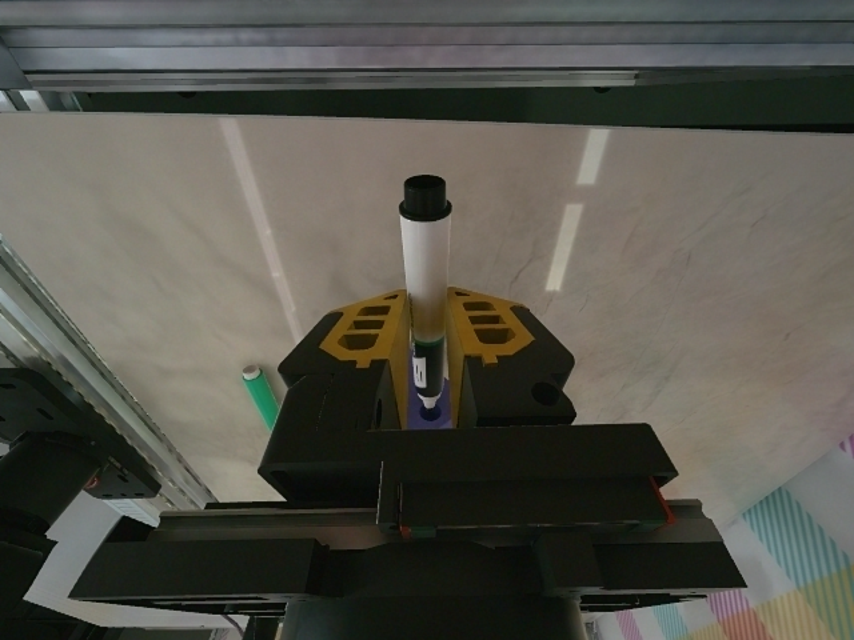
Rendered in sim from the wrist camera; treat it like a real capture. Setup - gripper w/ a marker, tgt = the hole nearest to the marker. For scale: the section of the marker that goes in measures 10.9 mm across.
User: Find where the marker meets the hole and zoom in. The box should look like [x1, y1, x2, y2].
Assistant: [350, 310, 490, 450]
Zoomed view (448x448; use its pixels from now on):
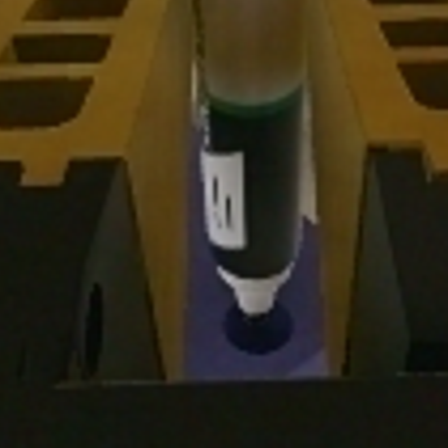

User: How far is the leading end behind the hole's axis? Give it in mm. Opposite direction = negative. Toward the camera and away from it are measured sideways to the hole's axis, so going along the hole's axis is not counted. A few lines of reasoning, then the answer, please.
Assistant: Leading end at (256, 320), hole at (258, 324)
Gap along the axis ≈ 0.9 mm
Pushed straight in, it lands at (256, 323)
Its miss has a component of 0.9 px away from the viewer
Scale that way ≈ 4.37 px/mm
Offset = 0.9 / 4.37 = 0.2 mm
So: +0.2

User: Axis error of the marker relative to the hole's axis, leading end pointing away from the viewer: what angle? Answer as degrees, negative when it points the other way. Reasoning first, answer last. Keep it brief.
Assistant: Leading end at (256, 320)
50 mm back along its center line: (252, 152)
If it were straight, that would be at (257, 121)
The difference has a component of 29.0 px toward the viewer
At about 4.3 px/mm, that's 29.0 / 4.3 = 6.7 mm
Its back end leans asin(6.7 / 50) = 8° that way, so its leading end points away from the viewer
So: +8
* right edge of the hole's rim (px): (293, 325)
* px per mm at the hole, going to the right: 5.3
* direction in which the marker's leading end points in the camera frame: [0.02, 0.72, 0.69]
